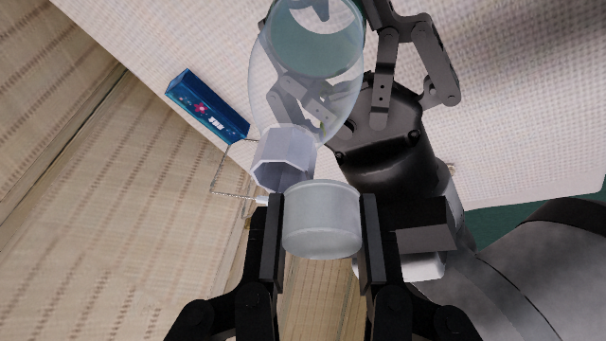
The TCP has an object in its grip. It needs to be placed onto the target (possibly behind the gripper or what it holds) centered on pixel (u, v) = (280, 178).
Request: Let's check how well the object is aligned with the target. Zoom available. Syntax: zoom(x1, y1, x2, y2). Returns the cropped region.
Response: zoom(180, 100, 410, 330)
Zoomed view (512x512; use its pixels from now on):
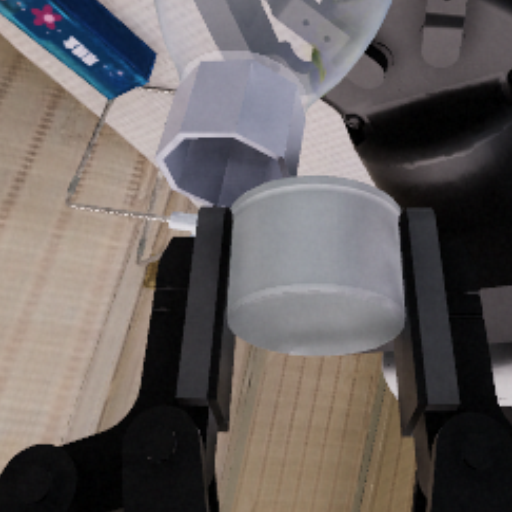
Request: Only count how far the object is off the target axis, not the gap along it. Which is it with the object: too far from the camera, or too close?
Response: Too far from the camera, 6.5 mm.
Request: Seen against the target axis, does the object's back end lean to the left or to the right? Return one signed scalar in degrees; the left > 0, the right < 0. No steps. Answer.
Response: -7.4
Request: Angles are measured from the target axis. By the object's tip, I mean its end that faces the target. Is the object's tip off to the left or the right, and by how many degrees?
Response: The left, 7.4°
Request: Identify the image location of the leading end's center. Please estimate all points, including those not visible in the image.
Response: [314, 221]
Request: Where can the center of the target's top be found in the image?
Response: [224, 174]
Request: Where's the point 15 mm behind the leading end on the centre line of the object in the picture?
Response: [315, 293]
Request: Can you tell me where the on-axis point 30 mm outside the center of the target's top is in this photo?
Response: [189, 323]
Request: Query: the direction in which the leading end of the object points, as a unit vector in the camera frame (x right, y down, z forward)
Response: [0.03, -0.82, 0.56]
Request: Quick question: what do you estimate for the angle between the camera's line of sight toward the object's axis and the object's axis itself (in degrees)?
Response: 60.9
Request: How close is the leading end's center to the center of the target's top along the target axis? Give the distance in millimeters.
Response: 2.6 mm
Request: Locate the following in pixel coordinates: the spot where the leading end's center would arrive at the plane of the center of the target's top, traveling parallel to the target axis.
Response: [316, 210]
